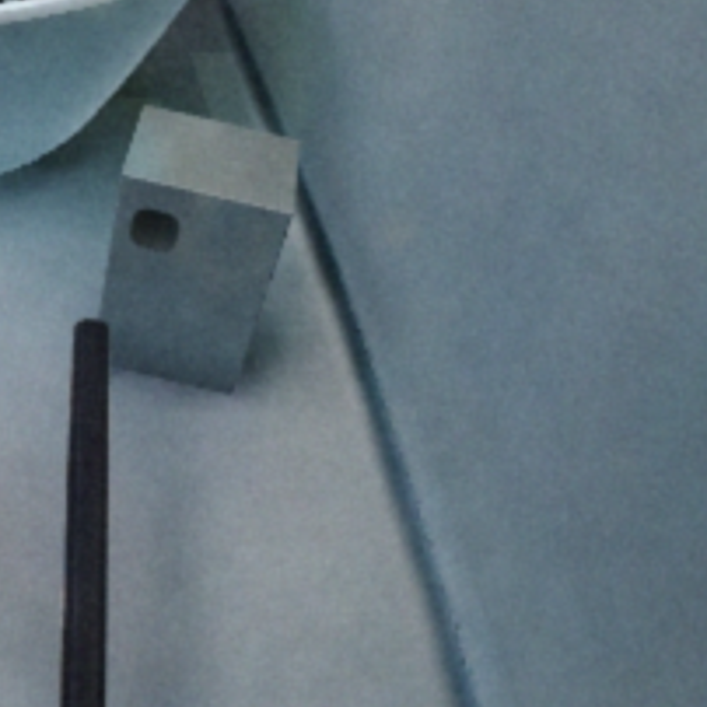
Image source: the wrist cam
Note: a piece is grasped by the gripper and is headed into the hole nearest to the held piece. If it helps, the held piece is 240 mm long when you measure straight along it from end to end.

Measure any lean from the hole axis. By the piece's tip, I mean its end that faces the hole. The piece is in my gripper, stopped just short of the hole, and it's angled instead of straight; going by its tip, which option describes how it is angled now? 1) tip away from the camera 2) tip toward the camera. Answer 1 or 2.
2
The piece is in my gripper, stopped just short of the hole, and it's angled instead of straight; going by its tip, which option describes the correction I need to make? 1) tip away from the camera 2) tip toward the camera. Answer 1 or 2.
1
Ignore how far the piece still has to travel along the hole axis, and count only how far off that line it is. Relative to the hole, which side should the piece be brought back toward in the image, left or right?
Right
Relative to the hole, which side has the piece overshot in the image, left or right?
Left
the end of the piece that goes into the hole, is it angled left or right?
left
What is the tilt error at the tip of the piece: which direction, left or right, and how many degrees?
Left, 13°
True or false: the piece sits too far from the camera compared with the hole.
True
